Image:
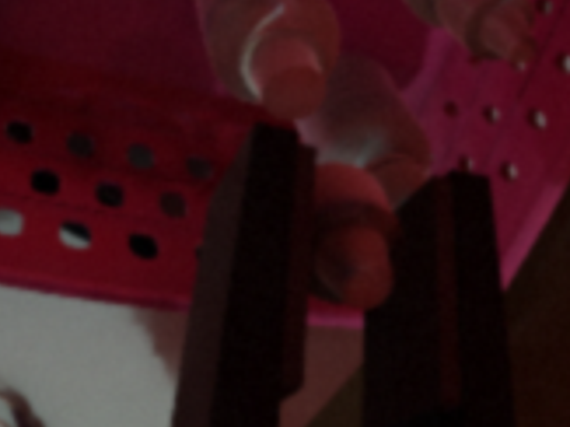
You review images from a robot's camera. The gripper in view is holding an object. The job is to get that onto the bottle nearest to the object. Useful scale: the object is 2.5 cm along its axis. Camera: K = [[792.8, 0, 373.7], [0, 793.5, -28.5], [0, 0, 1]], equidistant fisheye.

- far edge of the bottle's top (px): (304, 118)
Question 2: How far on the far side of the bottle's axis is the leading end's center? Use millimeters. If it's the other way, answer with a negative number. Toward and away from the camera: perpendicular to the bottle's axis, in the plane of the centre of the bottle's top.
2
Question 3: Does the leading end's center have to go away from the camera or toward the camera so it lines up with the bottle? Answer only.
toward
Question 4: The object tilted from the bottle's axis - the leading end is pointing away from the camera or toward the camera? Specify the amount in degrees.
away, 16 degrees
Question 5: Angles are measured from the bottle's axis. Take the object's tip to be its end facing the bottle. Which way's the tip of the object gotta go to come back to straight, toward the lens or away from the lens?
Toward
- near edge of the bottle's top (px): (284, 67)
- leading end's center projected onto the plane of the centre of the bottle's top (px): (285, 107)
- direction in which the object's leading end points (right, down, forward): [-0.26, -0.12, 0.96]
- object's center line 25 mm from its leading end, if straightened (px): (372, 323)
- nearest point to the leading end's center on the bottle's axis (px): (339, 199)
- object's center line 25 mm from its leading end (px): (366, 287)
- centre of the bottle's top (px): (294, 93)
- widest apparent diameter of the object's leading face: 118 px
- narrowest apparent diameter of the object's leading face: 104 px
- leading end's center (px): (328, 215)
